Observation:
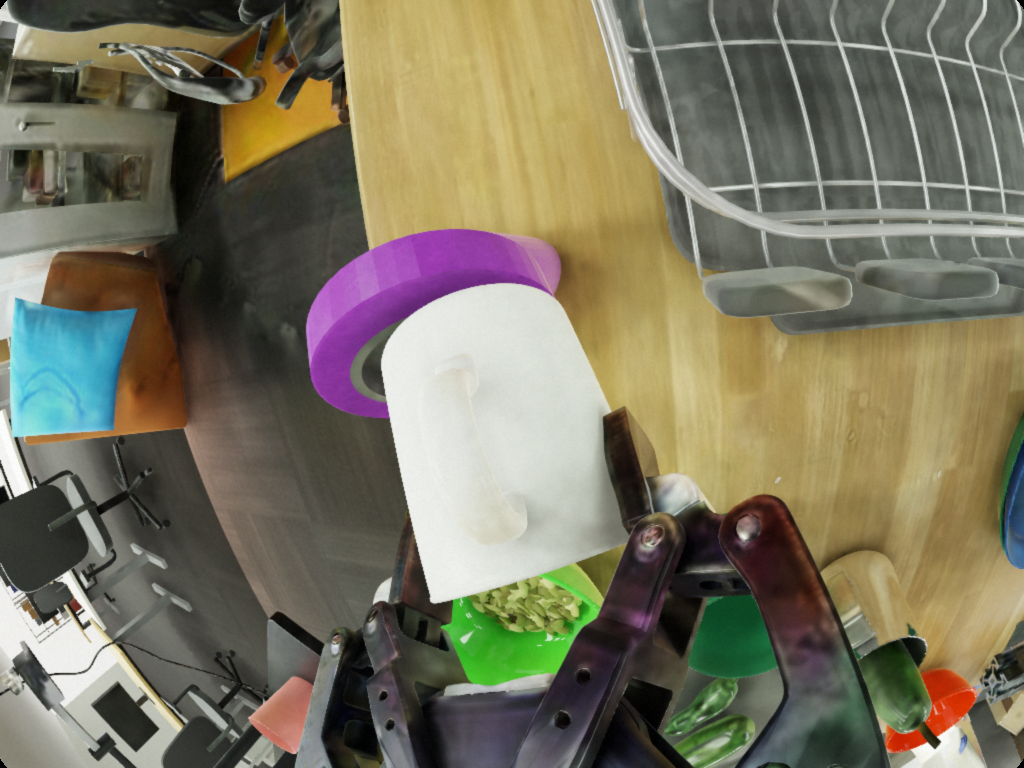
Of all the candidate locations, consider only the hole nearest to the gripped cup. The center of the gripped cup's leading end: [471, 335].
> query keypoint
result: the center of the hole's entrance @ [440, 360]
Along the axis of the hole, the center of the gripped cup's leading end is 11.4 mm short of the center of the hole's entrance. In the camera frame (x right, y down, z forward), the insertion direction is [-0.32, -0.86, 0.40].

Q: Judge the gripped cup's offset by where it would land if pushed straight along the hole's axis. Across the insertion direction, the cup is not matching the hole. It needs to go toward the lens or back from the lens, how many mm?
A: Back from the lens, 30.1 mm.
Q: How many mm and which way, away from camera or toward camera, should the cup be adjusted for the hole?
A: 30.1 mm away from the camera.
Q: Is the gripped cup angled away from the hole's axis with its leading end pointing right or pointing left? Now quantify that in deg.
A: right, 1°
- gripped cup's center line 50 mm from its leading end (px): [514, 466]
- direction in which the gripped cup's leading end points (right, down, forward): [-0.30, -0.86, 0.40]
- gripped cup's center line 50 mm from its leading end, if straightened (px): [517, 465]
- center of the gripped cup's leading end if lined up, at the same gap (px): [446, 383]
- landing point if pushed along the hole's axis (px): [463, 311]
